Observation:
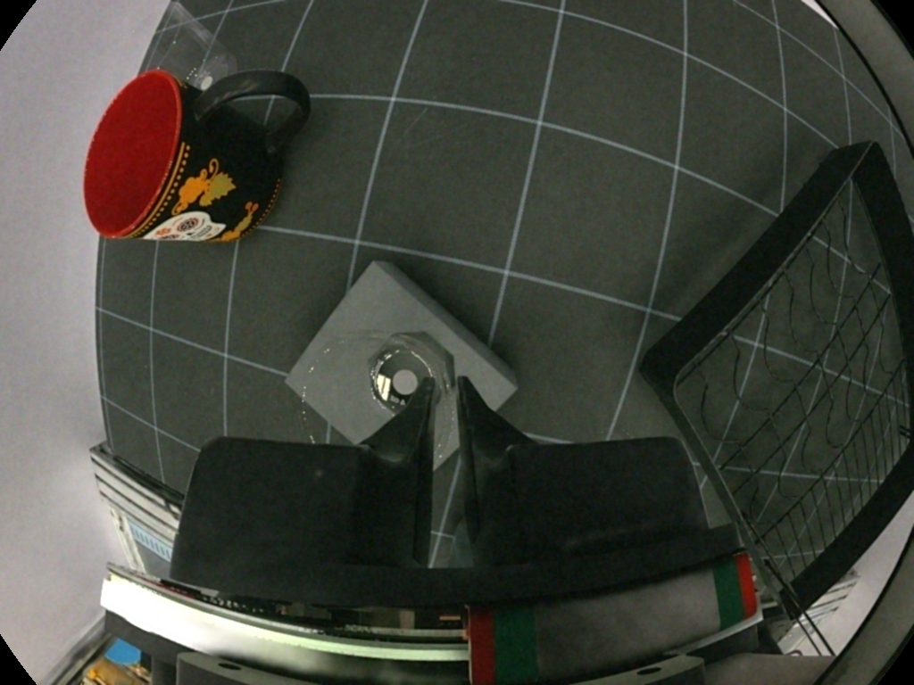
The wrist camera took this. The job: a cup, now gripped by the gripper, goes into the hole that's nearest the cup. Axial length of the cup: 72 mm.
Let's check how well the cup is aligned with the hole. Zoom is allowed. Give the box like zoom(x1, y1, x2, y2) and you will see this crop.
zoom(280, 270, 500, 490)
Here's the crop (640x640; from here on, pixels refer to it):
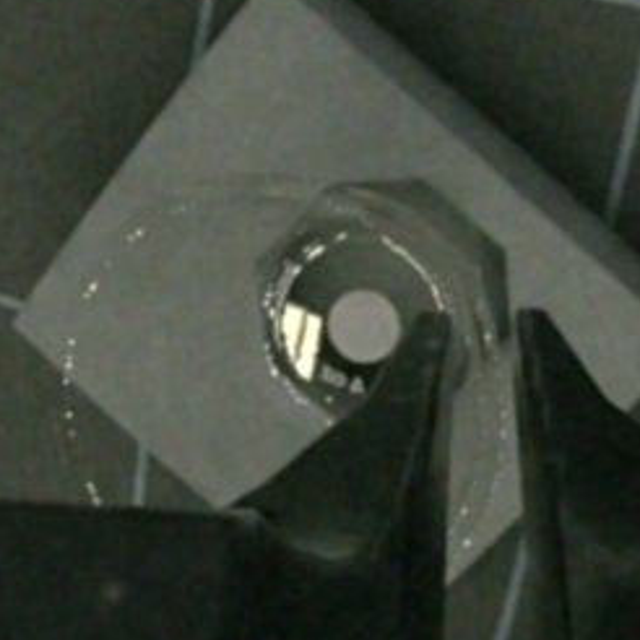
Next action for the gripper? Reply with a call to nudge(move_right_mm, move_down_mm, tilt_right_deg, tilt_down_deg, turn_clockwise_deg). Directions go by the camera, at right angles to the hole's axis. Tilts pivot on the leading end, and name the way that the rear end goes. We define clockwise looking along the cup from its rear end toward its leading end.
nudge(0.8, -1.1, -1, 7, 0)
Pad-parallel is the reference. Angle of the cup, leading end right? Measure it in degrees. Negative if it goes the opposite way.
5
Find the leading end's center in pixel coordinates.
[371, 320]
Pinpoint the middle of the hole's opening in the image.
[381, 307]
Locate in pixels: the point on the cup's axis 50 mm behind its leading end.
[305, 377]
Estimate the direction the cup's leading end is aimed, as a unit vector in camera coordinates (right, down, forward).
[0.07, -0.07, 0.99]
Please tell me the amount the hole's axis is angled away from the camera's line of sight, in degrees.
20°
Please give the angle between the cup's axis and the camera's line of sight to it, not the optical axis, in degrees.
15°
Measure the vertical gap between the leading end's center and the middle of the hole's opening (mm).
5.9 mm
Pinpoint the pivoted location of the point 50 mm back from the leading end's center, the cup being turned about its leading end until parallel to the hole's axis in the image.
[303, 414]
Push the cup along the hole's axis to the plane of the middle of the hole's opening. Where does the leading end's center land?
[377, 312]
